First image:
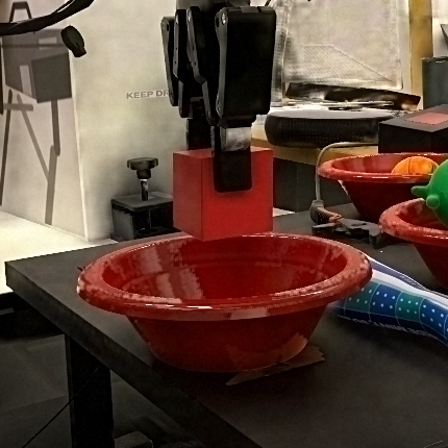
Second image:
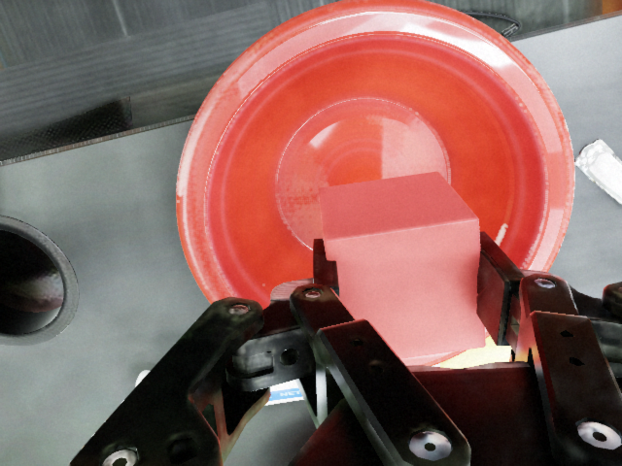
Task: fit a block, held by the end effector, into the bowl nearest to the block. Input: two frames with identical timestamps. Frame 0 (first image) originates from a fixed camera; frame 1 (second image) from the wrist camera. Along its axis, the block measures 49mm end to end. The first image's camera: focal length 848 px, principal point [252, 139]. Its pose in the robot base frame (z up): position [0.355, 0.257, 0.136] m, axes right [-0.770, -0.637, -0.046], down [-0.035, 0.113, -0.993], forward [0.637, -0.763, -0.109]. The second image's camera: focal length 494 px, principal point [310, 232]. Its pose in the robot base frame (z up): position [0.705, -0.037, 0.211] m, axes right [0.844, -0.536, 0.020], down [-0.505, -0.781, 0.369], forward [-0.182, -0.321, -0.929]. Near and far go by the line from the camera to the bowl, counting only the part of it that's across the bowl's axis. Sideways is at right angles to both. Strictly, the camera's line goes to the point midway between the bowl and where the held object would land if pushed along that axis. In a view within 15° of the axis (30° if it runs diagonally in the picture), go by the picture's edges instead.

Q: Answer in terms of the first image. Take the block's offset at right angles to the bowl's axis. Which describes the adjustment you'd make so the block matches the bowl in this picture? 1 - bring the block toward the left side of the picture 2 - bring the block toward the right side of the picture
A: 2
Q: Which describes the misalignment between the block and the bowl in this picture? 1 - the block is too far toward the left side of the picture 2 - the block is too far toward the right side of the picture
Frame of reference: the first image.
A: 1
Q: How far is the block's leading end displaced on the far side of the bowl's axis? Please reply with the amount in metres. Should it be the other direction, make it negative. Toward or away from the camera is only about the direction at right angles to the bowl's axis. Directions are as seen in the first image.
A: 0.0002
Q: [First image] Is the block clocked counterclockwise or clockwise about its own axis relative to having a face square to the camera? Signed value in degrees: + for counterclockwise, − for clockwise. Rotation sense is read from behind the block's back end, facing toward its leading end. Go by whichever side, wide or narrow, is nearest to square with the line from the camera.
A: 24
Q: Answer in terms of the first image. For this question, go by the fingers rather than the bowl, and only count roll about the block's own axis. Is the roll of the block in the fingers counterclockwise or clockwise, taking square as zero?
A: counterclockwise
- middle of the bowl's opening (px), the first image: [225, 262]
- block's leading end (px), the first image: [222, 229]
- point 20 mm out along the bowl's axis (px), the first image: [224, 230]
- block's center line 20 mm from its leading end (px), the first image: [220, 196]
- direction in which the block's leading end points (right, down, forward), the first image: [0.04, 0.99, 0.11]
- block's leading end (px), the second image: [384, 233]
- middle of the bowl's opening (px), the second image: [376, 218]
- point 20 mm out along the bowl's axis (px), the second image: [383, 235]
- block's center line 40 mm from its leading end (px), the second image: [403, 280]
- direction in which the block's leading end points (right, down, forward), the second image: [-0.01, -0.38, 0.93]
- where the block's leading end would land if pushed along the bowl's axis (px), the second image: [377, 216]
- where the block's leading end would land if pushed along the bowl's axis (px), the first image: [223, 262]
